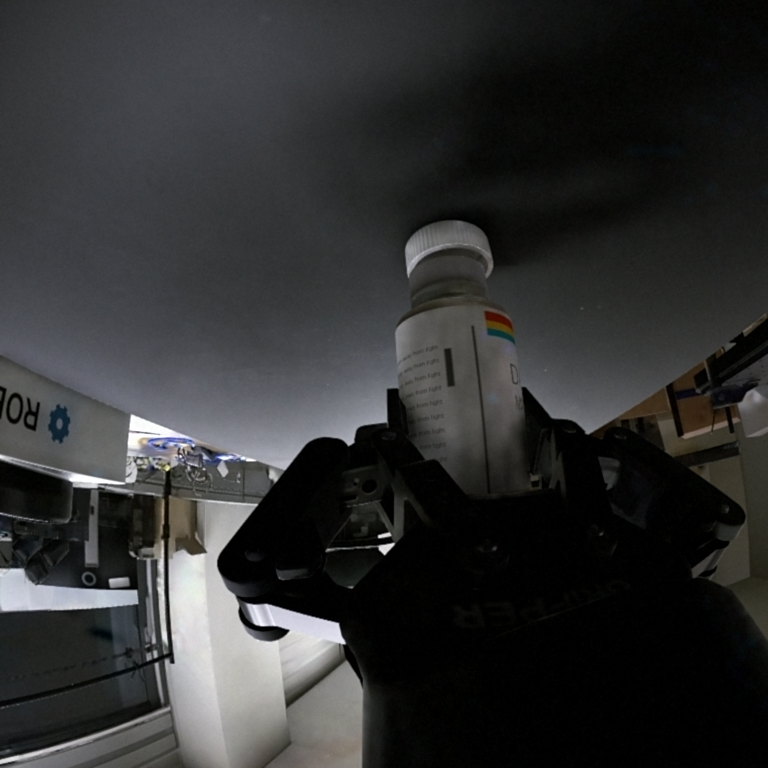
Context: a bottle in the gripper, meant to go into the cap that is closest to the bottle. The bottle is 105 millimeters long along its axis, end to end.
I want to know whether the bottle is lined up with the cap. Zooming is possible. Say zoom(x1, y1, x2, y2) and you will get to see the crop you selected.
zoom(250, 180, 660, 590)
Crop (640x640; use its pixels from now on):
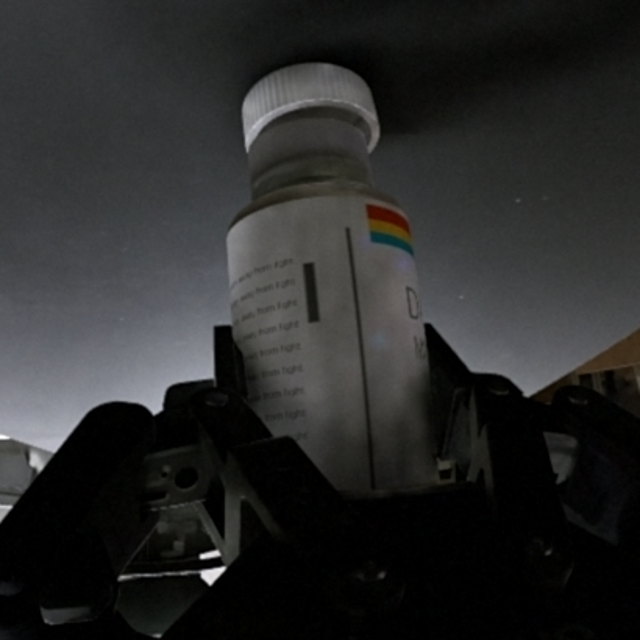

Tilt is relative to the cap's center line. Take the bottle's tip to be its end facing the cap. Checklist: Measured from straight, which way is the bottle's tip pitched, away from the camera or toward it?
The tip is pitched 4° toward the camera.

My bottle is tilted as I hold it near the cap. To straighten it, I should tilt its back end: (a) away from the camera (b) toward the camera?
b

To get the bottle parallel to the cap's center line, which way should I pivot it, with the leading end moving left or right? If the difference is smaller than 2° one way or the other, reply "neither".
neither
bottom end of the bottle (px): (307, 150)
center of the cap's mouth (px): (313, 142)
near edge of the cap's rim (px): (307, 106)
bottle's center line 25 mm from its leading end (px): (317, 228)
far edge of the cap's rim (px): (317, 172)
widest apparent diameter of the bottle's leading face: 119 px
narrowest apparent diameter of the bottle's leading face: 58 px
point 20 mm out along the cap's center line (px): (322, 200)
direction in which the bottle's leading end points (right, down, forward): [-0.05, -0.97, 0.25]
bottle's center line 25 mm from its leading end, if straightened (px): (318, 225)
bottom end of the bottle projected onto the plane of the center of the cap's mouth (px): (306, 142)
